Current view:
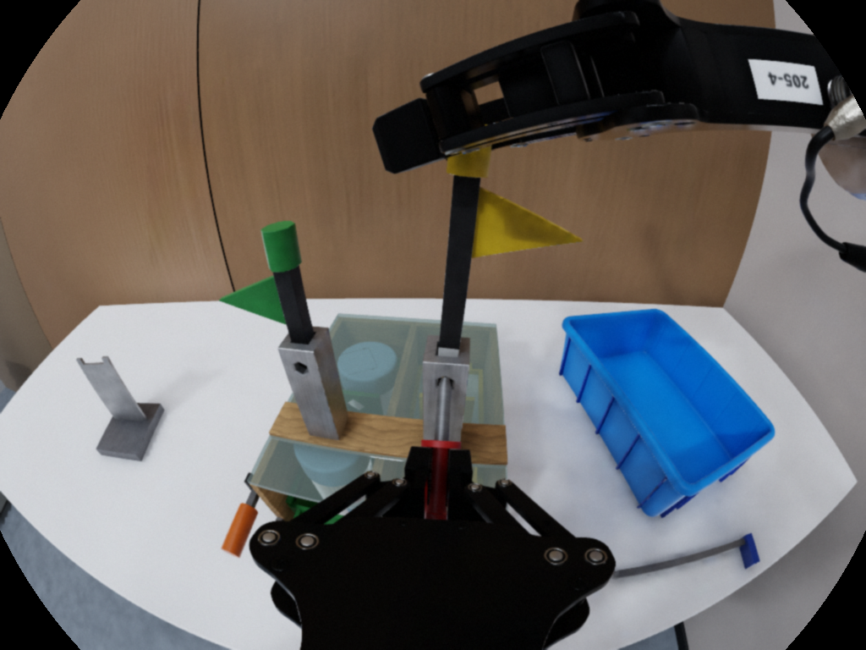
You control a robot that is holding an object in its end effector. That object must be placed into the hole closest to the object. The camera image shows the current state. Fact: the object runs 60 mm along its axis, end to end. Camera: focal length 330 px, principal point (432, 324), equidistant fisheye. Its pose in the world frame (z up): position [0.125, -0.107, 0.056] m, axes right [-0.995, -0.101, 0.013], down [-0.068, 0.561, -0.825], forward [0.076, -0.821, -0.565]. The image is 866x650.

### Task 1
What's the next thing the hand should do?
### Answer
Swing the object's back end 3 deg left and 35 deg closer to the camera, pivoting on its leading end. Shift the object 6.6 mm farther from the camera. Then push it straight in.
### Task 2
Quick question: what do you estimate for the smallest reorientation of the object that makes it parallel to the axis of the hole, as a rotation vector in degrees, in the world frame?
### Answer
[35, 0, -1]
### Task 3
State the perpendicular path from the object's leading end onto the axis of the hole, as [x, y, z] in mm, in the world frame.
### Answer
[0.2, 0.0, -6.6]
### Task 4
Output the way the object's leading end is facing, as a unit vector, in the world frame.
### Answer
[0.02, -0.82, 0.57]
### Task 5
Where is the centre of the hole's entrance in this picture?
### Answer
(444, 383)
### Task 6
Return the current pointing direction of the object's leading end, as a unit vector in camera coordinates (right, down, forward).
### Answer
[0.07, -0.93, 0.35]
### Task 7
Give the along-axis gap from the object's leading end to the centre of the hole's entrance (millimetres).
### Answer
2.8 mm
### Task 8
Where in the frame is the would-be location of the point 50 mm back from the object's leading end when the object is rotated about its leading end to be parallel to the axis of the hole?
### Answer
(433, 481)
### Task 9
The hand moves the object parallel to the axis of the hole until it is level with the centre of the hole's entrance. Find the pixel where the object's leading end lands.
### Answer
(445, 373)
